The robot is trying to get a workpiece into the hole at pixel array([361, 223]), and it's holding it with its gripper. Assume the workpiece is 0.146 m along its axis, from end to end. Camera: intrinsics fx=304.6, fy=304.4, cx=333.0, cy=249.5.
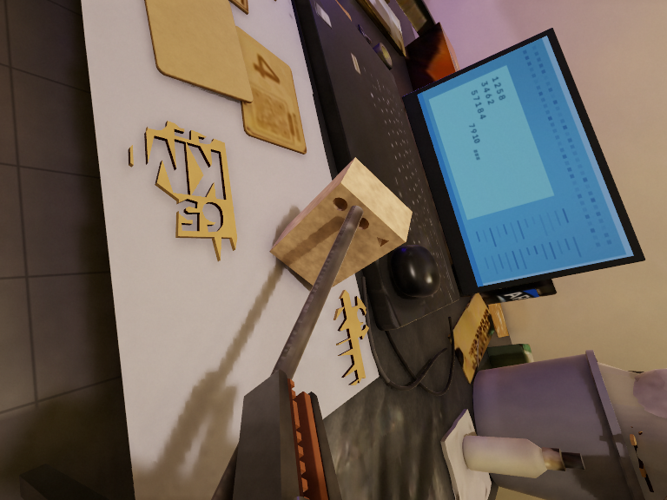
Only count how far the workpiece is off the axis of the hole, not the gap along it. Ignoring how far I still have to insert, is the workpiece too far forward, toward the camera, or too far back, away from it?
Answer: It's too far forward.
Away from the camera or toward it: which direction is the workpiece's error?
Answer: Toward the camera.
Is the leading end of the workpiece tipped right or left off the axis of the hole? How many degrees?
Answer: right, 0.6°
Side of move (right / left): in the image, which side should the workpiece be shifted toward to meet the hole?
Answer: Right
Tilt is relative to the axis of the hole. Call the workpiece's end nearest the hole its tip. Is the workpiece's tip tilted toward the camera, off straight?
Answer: Yes.
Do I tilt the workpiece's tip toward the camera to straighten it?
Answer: No.
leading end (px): (356, 210)
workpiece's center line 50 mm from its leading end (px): (324, 282)
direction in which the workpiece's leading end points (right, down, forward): [0.34, -0.73, 0.60]
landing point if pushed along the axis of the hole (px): (358, 206)
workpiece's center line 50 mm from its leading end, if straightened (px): (328, 274)
